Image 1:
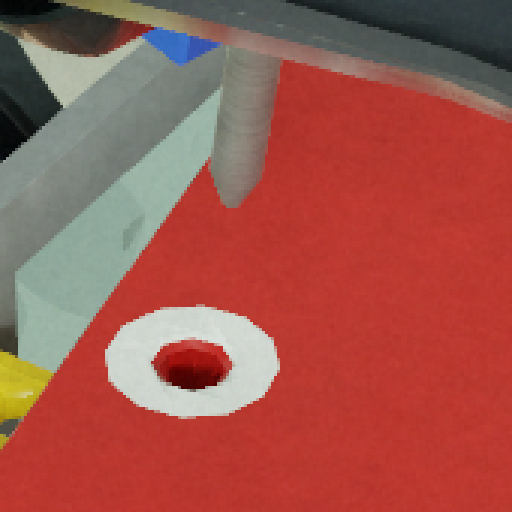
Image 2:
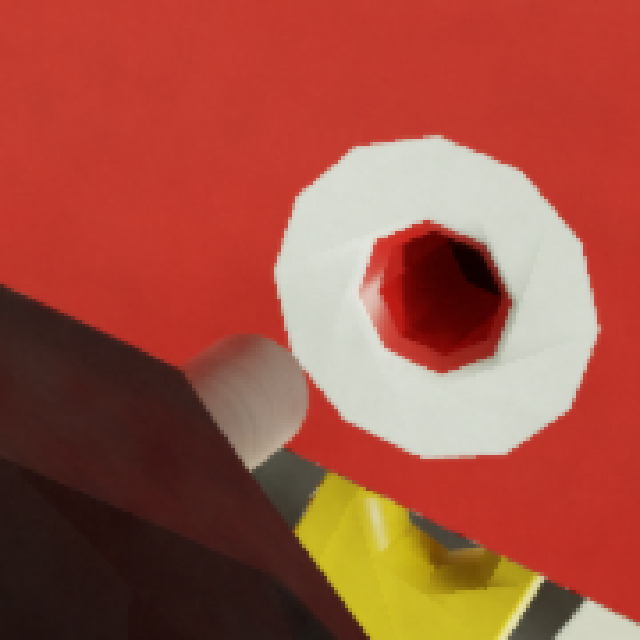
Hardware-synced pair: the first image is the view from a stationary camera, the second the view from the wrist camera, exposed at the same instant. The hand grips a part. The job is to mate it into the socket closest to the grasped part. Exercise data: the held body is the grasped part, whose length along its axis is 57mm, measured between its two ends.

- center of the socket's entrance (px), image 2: (430, 300)
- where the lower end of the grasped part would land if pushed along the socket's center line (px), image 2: (457, 239)
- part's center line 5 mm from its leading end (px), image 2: (250, 392)
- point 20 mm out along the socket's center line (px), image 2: (291, 409)
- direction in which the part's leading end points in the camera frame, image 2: [0.46, -0.16, 0.87]
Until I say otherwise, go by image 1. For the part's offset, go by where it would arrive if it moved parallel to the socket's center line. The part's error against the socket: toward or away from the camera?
Toward
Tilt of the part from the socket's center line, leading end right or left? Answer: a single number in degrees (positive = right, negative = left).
-5.5
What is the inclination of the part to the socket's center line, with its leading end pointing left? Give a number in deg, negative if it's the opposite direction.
5.5
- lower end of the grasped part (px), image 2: (283, 369)
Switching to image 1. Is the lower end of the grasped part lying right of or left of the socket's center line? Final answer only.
right
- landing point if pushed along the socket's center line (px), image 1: (225, 371)
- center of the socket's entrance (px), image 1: (192, 360)
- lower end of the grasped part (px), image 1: (230, 202)
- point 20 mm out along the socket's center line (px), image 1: (194, 224)
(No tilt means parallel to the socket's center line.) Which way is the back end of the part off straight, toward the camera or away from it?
Toward the camera, by 6.5°.
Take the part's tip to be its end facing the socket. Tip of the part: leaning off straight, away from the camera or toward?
Away
